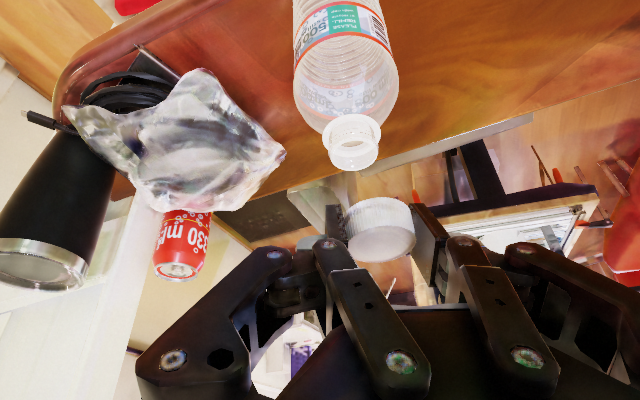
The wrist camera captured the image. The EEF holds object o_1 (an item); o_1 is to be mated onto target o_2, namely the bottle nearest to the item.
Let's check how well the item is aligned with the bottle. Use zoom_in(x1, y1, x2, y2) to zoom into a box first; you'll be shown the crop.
zoom_in(300, 90, 500, 290)
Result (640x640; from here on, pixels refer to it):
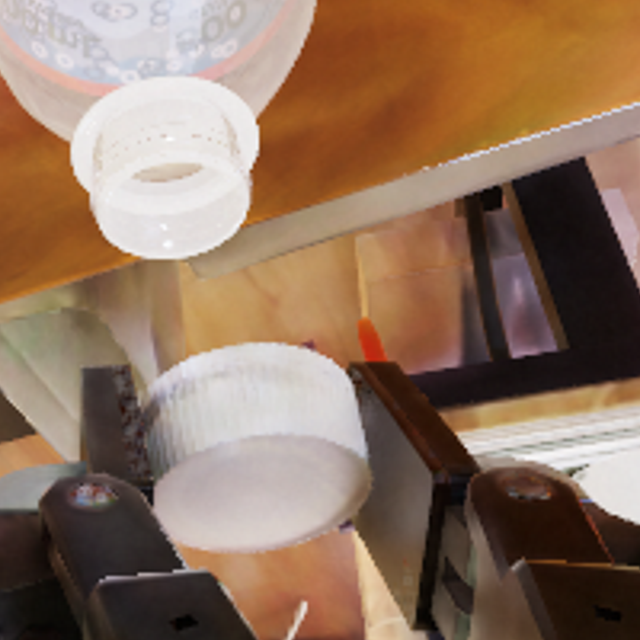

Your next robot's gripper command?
Tilt the item's back end 4° away from the camera, pivoting on its leading end. Shift the item 6 mm left and 5 mm away from the camera. Then guide it straight on.

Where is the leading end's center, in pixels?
(243, 410)

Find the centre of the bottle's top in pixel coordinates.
(172, 210)

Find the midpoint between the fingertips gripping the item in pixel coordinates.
(234, 425)

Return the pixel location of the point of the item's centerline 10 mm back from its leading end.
(254, 469)

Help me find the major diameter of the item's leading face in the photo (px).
221 px

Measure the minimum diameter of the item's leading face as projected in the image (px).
127 px

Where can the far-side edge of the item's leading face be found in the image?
(250, 469)

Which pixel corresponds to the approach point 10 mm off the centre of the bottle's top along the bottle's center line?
(178, 257)

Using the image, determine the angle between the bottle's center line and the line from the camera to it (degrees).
48°

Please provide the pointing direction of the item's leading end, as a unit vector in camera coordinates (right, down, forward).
[-0.05, -0.77, 0.64]

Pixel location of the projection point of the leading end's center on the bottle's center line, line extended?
(200, 435)

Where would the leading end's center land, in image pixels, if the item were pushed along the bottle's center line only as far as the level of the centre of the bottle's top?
(209, 183)
